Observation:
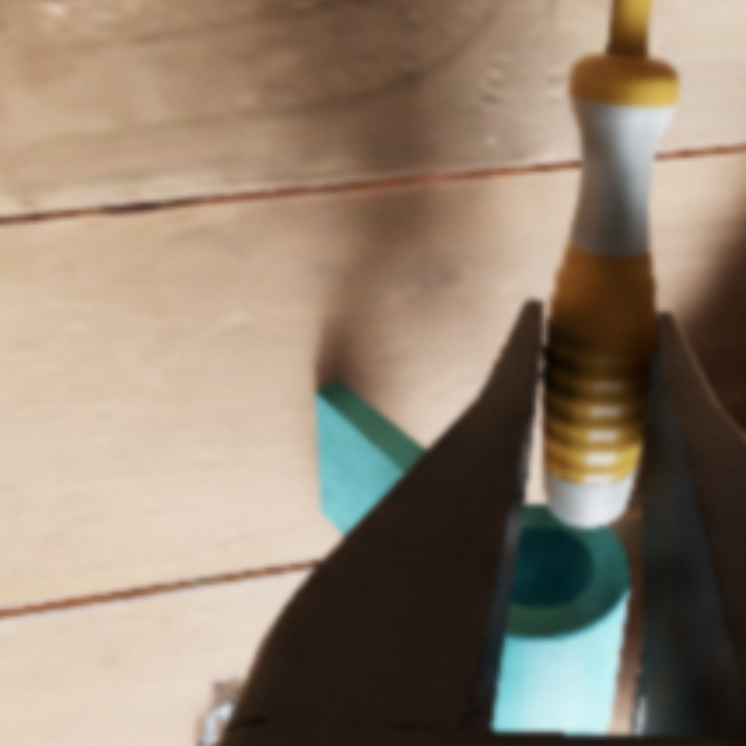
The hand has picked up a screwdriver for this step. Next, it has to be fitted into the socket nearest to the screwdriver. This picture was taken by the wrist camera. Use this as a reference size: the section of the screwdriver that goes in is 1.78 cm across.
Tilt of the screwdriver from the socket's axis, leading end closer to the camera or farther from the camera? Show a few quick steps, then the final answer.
If it were straight, the screwdriver would be seen about 49° from end-on
It's seen about 57° from end-on
Its rear end leans 57 - 49 = 8° farther from the camera, so its leading end points closer to the camera
=> Closer

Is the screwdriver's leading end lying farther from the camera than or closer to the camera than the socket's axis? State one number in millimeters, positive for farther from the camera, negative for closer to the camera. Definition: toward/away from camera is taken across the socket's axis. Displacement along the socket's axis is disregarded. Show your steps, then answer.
Leading end at [584, 510], socket at [540, 565]
Gap along the axis ≈ 9.0 mm
Pushed straight in, it lands at [580, 550]
Its miss has a component of 17.4 px farther from the camera
Scale that way ≈ 4.26 px/mm
Offset = 17.4 / 4.26 = 4.1 mm
=> 4.1

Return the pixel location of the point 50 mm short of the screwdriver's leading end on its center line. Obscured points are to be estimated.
[610, 230]

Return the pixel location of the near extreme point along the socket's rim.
[534, 608]

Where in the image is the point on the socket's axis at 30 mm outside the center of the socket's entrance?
[552, 421]

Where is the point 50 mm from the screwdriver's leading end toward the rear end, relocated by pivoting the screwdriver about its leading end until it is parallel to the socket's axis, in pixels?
[613, 248]

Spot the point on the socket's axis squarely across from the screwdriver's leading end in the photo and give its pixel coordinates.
[543, 524]
